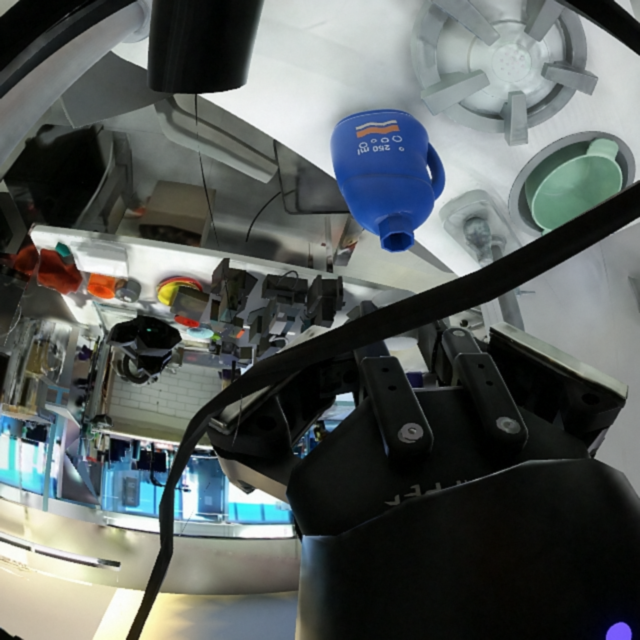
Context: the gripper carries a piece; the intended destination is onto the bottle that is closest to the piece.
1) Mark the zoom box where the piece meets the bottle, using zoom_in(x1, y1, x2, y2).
zoom_in(300, 190, 500, 390)
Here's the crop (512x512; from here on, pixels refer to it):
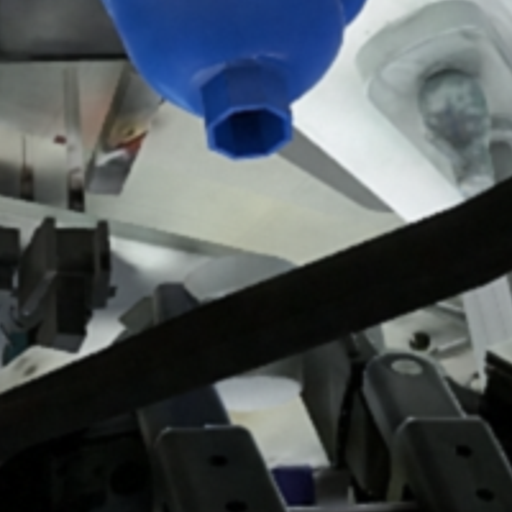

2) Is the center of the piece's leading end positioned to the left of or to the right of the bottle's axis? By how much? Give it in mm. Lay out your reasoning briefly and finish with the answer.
Leading end at [244, 283], bottle at [250, 133]
Gap along the axis ≈ 34.3 mm
Pushed straight on, it lands at [224, 145]
Its miss has a component of 28.0 px to the left
Scale that way ≈ 4.59 px/mm
Offset = 28.0 / 4.59 = 6.1 mm
Answer: 6.1 mm left

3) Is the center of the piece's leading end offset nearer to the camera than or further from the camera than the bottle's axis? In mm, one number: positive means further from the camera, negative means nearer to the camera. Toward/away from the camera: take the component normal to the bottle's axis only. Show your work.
Leading end at [244, 283], bottle at [250, 133]
Gap along the axis ≈ 34.3 mm
Pushed straight on, it lands at [224, 145]
Its miss has a component of 8.2 px further from the camera
Scale that way ≈ 2.8 px/mm
Offset = 8.2 / 2.8 = 2.9 mm
Answer: 2.9

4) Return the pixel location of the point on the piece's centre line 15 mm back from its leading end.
[250, 353]

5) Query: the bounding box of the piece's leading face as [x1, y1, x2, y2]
[181, 251, 306, 311]

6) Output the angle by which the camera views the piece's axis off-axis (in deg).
62

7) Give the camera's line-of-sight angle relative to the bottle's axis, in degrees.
52

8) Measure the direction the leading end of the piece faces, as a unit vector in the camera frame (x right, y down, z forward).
[0.02, -0.91, 0.42]

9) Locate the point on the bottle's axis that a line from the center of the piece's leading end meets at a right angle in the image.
[273, 272]
